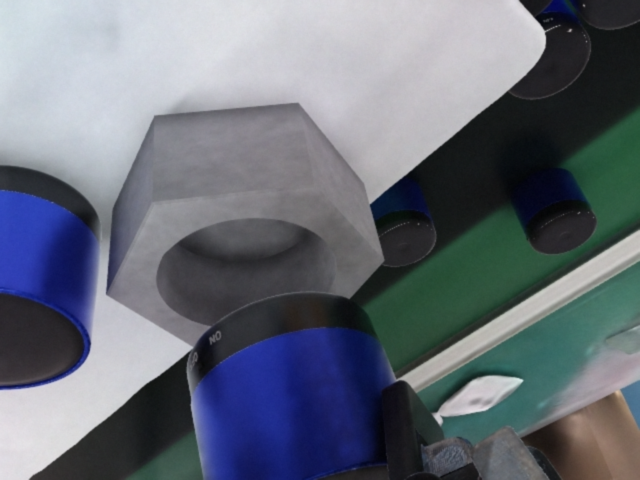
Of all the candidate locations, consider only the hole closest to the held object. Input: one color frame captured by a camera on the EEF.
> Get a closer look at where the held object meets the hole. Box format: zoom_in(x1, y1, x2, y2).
zoom_in(100, 90, 490, 480)
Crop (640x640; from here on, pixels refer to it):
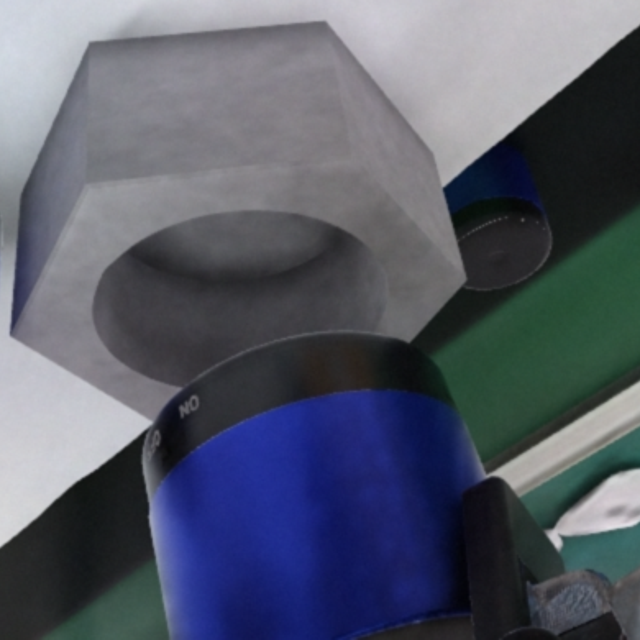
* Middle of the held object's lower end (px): (292, 410)
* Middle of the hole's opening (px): (242, 309)
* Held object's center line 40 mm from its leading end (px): (349, 611)
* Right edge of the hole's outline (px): (388, 293)
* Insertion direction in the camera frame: [-0.14, -0.76, 0.64]
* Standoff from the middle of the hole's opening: 25.5 mm
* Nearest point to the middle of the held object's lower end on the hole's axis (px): (252, 416)
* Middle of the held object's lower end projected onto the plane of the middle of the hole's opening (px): (279, 304)

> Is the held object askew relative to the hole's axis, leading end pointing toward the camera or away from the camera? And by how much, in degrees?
Toward, 1 degree

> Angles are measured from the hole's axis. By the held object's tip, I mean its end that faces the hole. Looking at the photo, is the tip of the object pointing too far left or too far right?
It's pointing too far left.

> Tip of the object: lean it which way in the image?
Right
